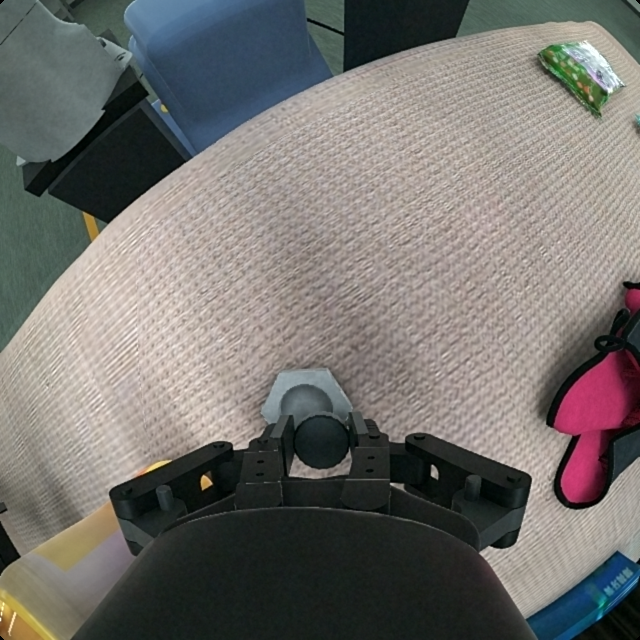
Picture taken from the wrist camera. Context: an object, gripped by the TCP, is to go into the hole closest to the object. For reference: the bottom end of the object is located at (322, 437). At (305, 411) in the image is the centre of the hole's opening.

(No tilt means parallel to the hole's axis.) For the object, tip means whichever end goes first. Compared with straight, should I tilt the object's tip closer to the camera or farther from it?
Closer to the camera.

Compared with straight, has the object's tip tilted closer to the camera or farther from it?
Farther from the camera.

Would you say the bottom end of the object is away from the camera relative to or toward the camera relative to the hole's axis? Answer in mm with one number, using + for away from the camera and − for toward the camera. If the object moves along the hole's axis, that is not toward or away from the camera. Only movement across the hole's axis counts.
9

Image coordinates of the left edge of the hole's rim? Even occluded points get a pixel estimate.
(278, 404)

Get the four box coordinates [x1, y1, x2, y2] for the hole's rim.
[278, 384, 333, 437]

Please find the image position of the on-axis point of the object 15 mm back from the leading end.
(321, 443)

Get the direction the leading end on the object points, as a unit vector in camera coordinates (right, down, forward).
[0.03, 0.17, 0.99]

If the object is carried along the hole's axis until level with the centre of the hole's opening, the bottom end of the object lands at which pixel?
(323, 429)

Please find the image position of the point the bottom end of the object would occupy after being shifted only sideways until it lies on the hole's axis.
(303, 418)

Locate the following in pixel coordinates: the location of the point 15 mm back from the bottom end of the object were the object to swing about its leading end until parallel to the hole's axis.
(321, 446)
